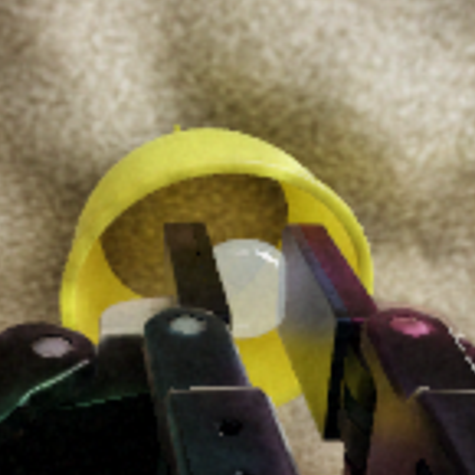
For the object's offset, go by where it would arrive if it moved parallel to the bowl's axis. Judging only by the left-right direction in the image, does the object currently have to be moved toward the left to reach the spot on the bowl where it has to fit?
Yes
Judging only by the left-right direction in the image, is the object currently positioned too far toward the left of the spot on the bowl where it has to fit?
No
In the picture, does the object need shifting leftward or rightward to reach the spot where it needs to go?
It needs shifting leftward.
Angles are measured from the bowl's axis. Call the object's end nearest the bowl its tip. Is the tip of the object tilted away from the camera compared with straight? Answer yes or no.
yes
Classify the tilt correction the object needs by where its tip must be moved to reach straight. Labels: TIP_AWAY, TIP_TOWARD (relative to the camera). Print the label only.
TIP_TOWARD
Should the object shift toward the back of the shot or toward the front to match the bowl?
Toward the back
